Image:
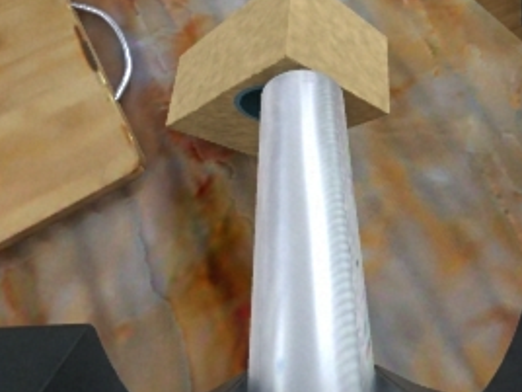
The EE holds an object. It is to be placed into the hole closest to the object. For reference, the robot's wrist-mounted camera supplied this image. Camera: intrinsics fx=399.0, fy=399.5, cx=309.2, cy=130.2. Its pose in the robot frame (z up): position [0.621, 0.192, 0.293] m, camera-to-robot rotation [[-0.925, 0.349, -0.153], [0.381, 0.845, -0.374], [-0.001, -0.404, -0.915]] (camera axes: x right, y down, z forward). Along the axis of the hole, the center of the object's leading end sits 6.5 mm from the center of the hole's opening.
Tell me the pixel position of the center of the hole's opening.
[276, 106]
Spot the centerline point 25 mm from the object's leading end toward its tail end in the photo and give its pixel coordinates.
[303, 137]
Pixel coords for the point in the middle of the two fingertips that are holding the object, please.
[308, 379]
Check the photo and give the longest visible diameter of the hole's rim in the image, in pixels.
74
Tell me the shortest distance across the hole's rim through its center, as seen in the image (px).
33
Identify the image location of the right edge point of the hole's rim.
[313, 109]
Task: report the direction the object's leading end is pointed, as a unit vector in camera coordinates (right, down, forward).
[-0.04, -0.81, 0.58]
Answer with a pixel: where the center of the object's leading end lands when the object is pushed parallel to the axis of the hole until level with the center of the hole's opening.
[302, 86]
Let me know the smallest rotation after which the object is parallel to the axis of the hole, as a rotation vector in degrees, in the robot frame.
[-11, 5, -5]
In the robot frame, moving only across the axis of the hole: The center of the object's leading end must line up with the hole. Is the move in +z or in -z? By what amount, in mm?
Unclear from this view: somewhere between 32 mm -z and 21 mm -z. I'd look again from closer, or from another side.
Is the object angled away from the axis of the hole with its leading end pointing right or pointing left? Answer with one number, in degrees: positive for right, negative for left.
-4
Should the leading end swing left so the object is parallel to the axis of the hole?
No
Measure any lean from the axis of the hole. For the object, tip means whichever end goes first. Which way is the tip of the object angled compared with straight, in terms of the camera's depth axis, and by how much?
Away from the camera, 12°
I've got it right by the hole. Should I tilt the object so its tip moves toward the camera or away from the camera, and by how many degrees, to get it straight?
Tip toward the camera, 12°
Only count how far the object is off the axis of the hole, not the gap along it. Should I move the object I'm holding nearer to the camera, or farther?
I should move it farther.
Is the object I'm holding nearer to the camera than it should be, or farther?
It's nearer than it should be.
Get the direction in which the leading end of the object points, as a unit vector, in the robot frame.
[-0.34, -0.92, -0.21]
